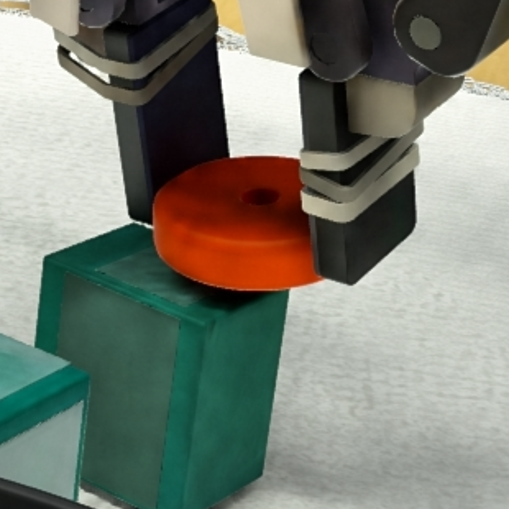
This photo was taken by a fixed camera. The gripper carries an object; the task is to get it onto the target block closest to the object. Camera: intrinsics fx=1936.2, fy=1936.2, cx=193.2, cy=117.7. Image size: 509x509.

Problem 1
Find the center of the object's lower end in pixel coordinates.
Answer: (260, 244)
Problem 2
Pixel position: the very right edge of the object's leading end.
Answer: (366, 245)
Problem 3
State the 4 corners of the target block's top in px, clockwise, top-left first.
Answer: (43, 251), (136, 215), (293, 276), (204, 318)
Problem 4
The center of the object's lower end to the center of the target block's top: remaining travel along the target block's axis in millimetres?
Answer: 5 mm
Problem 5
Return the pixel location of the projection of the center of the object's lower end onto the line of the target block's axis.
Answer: (172, 234)
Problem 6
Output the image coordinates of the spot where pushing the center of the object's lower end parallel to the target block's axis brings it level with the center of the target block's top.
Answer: (256, 274)
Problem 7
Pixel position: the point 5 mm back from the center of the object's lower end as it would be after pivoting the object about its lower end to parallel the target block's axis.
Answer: (264, 217)
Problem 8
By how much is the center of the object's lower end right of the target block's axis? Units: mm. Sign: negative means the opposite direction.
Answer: 15
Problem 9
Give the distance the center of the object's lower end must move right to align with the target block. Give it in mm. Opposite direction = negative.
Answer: -15
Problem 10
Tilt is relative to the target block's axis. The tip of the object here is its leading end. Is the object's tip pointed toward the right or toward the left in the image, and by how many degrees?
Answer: Toward the right, 8°
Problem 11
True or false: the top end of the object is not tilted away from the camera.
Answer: True
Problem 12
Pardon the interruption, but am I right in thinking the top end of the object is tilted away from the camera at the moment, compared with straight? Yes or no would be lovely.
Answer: No
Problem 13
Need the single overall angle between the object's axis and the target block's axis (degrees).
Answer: 9
